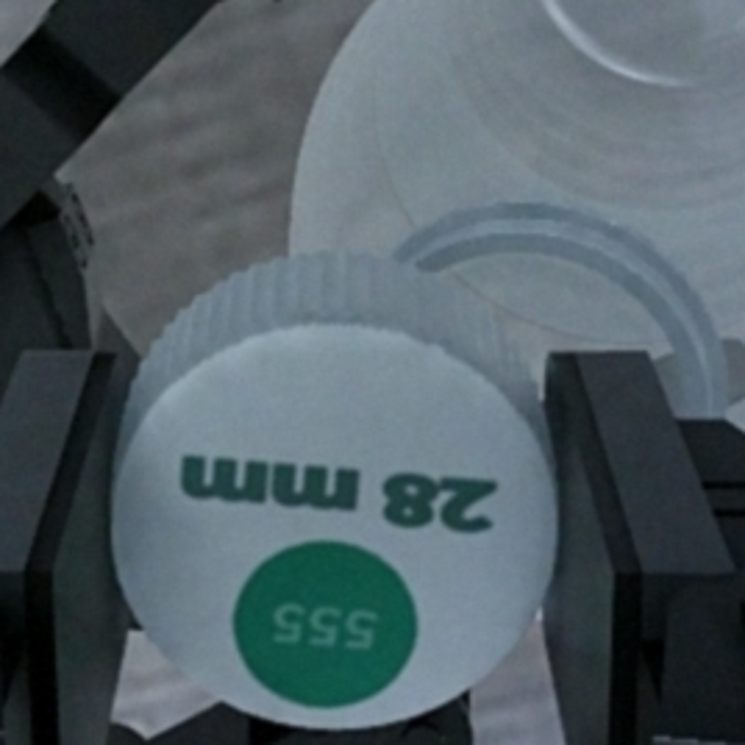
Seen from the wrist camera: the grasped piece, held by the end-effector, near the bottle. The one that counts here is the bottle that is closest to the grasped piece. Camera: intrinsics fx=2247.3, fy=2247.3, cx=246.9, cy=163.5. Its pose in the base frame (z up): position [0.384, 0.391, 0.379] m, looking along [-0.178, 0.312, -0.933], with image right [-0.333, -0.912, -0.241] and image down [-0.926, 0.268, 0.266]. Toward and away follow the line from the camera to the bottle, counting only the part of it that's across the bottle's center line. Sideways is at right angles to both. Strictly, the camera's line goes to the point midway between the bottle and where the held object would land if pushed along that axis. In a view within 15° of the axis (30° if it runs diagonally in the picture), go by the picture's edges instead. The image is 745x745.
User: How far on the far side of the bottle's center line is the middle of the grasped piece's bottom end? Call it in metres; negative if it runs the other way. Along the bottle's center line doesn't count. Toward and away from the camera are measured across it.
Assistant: -0.0005
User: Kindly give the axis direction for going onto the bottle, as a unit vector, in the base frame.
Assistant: [0.00, 0.00, -1.00]
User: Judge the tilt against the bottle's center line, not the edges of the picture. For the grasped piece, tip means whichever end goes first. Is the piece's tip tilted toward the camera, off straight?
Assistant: No.
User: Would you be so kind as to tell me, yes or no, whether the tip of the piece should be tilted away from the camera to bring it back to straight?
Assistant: No
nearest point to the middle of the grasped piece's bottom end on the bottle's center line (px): x=483, y=527
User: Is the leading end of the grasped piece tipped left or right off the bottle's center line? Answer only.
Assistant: left
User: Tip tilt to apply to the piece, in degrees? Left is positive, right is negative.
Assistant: -11.0°
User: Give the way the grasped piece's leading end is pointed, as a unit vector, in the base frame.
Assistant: [0.06, 0.20, -0.98]
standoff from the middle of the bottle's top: 0.0113 m
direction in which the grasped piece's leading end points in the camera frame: [0.03, -0.26, 0.96]
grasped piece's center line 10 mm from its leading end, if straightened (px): x=303, y=509
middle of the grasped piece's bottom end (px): x=334, y=452
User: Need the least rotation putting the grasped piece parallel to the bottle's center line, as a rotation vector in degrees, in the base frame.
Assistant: [-12, 3, 0]
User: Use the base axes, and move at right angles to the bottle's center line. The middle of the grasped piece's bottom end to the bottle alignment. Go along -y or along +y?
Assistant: -y
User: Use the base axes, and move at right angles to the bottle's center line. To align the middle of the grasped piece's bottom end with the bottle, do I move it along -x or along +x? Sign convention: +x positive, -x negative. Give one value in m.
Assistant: -0.0081
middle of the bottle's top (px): x=504, y=465
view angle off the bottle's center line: 24.3 degrees
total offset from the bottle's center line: 0.0119 m
